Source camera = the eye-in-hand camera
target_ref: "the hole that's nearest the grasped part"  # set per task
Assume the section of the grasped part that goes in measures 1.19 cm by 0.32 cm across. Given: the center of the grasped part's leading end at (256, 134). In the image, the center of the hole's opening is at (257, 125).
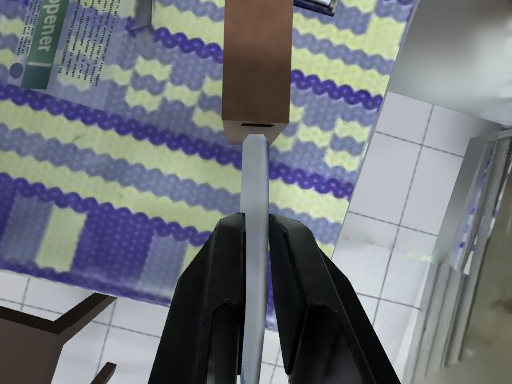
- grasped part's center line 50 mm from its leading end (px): (252, 259)
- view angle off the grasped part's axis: 72 deg
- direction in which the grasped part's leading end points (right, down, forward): [0.03, -1.00, 0.09]
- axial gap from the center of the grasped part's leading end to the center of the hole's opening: 3 mm
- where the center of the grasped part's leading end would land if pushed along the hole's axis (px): (256, 127)

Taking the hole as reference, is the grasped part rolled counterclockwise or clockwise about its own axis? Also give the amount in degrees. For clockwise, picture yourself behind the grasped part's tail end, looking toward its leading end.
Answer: counterclockwise, 11 deg

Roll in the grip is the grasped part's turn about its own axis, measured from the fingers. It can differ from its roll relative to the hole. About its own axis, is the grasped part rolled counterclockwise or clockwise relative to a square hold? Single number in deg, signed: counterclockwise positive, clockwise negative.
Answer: 11

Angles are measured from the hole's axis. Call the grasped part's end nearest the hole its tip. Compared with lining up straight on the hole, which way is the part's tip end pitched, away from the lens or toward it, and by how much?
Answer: Away from the lens, 7°

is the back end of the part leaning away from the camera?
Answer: no

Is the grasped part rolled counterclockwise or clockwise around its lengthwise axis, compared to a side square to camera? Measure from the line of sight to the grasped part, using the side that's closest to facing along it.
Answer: counterclockwise

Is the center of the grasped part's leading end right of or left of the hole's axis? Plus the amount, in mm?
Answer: 0 mm
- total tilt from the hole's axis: 7 deg
